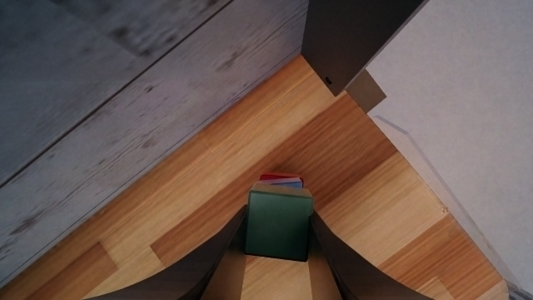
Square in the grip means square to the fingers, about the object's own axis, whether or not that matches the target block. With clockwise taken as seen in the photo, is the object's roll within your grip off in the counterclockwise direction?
No
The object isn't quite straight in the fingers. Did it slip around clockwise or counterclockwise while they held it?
It slipped around clockwise, 6 degrees.
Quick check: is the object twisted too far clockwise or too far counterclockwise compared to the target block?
clockwise
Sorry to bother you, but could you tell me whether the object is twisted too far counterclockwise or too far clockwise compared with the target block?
Clockwise
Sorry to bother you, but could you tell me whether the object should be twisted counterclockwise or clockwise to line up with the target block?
Counterclockwise
